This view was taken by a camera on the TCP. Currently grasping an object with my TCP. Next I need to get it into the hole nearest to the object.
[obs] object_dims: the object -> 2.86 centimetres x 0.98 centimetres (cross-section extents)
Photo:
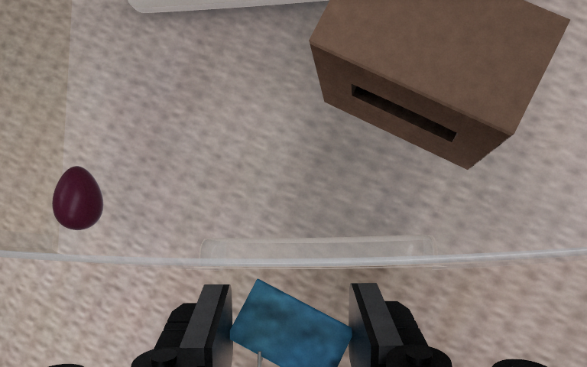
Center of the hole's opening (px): (402, 113)
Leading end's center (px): (305, 304)
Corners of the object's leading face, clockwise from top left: (257, 278), (355, 329), (351, 329), (259, 281)
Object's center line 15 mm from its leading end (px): (279, 356)
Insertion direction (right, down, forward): [0.46, -0.89, 0.05]
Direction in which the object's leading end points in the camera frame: [0.46, -0.86, 0.23]
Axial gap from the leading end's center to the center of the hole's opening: 58.2 mm
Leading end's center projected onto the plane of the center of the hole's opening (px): (402, 113)
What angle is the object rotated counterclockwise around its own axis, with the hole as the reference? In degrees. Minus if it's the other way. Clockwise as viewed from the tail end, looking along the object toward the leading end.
-2.1
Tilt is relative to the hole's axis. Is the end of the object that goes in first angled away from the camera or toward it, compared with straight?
away
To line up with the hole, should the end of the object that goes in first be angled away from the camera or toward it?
toward
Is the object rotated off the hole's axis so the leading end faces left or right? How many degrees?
Left, 0.4°
